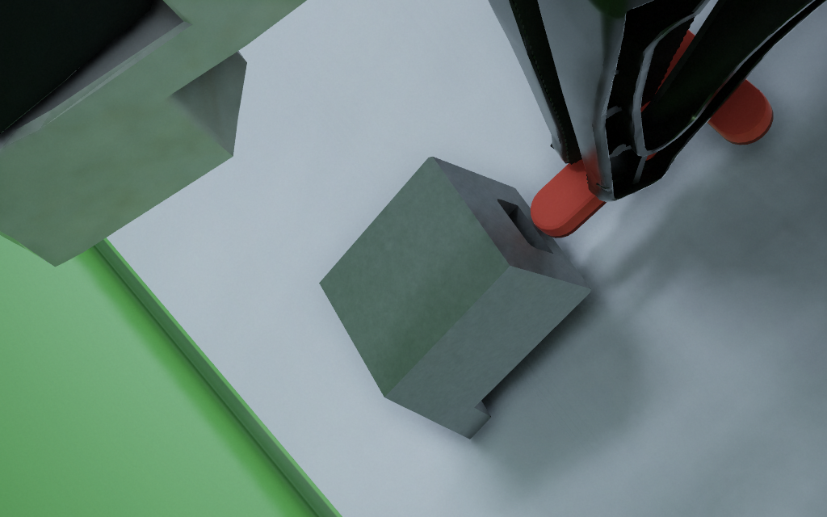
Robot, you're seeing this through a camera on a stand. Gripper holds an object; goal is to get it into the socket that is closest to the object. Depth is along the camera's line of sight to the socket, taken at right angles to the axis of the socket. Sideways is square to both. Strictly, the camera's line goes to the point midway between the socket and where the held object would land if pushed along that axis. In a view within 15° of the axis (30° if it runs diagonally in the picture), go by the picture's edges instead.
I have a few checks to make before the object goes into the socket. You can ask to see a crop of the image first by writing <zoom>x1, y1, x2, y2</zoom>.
<zoom>480, 160, 620, 300</zoom>
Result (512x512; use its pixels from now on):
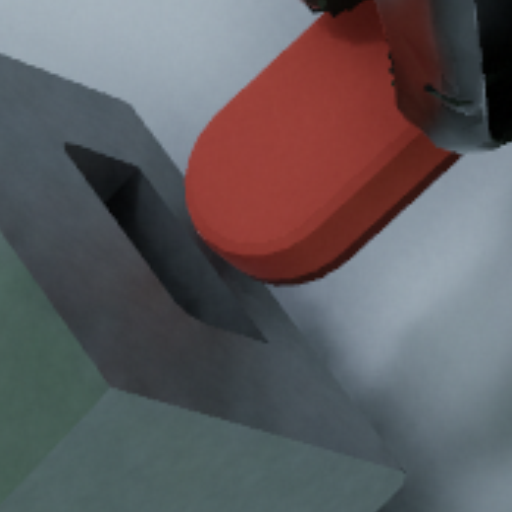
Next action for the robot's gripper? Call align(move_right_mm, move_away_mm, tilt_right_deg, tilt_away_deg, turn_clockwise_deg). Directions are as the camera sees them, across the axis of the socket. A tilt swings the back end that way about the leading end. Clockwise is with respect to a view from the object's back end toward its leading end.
align(-2.1, -2.6, -3, -10, -1)
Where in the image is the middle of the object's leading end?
[212, 247]
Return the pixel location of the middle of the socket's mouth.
[161, 240]
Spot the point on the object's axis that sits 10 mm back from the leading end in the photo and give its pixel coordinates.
[359, 109]
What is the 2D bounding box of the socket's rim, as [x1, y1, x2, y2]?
[54, 136, 270, 344]
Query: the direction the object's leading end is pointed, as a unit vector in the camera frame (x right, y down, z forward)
[-0.71, 0.68, 0.20]
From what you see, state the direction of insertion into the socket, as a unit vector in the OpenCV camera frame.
[-0.62, 0.69, 0.37]
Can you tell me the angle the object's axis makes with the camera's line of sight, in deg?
84
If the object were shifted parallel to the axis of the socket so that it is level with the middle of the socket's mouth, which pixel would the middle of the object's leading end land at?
[202, 257]
